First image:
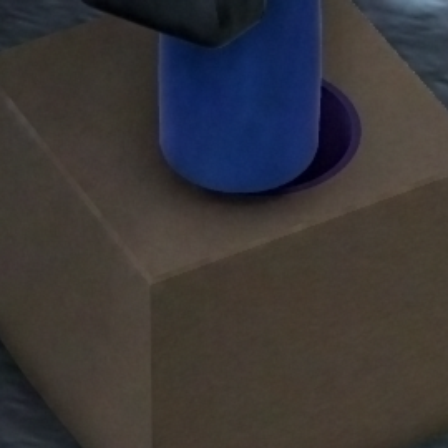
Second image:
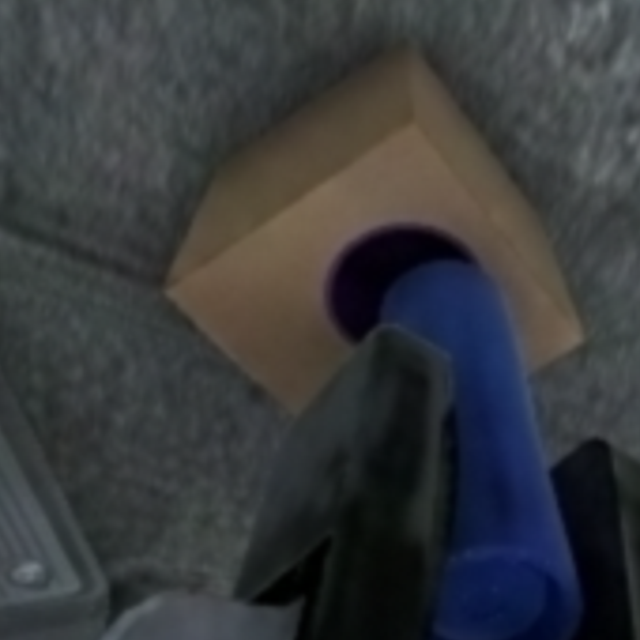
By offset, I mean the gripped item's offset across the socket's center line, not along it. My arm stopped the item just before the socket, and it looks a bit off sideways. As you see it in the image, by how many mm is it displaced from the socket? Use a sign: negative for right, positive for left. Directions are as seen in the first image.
+2 mm
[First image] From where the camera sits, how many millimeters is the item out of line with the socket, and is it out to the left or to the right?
2 mm, to the left
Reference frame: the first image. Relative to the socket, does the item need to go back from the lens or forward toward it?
Back from the lens, 5 mm.
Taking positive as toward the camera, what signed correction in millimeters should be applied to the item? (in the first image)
-5 mm
